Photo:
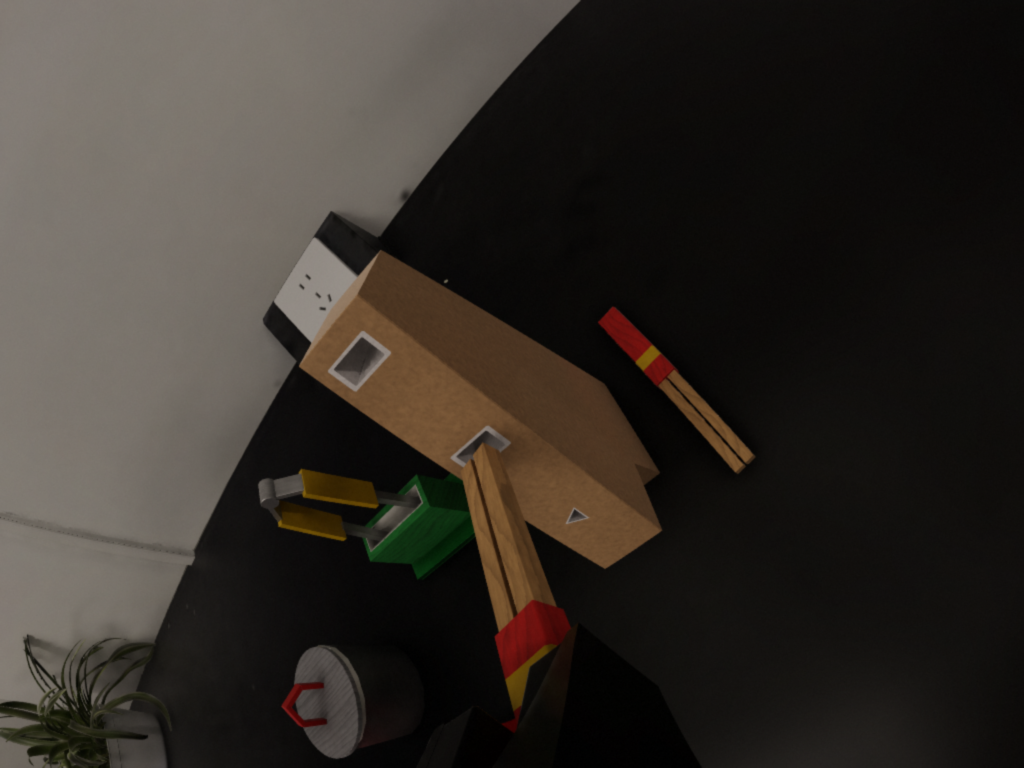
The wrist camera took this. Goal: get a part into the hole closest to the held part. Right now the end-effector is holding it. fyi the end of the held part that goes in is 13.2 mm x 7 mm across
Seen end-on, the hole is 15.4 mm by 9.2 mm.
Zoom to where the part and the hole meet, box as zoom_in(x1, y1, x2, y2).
zoom_in(340, 350, 560, 570)
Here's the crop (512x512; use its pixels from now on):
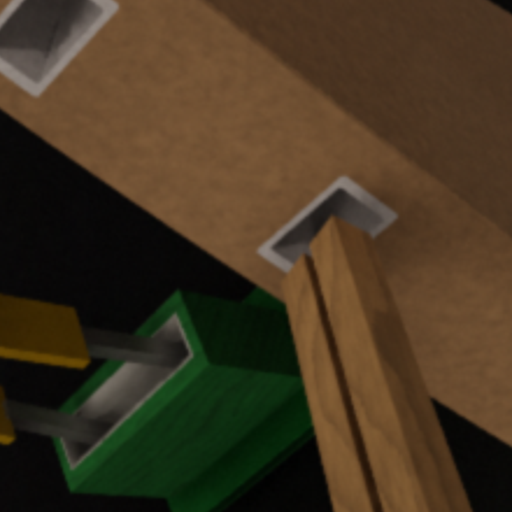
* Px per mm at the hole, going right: 6.7
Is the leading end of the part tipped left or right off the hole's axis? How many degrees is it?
7 degrees left
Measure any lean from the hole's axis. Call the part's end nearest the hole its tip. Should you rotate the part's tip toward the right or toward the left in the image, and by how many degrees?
Toward the right, 7°
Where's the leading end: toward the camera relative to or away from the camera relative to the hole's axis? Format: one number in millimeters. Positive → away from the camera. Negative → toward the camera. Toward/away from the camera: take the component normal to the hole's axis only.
-2
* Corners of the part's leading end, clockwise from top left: (332, 213), (372, 234), (319, 301), (279, 282)
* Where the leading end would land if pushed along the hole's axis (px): (323, 222)
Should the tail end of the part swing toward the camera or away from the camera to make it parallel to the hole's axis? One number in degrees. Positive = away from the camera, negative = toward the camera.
7
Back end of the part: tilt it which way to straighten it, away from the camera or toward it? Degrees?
Away from the camera, 7°
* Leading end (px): (325, 258)
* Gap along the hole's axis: 8 mm
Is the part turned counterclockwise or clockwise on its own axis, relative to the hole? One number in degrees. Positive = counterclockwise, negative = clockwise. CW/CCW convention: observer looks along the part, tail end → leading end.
7
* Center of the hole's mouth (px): (326, 234)
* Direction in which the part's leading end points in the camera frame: [-0.21, -0.41, 0.89]
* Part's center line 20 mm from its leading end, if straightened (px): (331, 357)
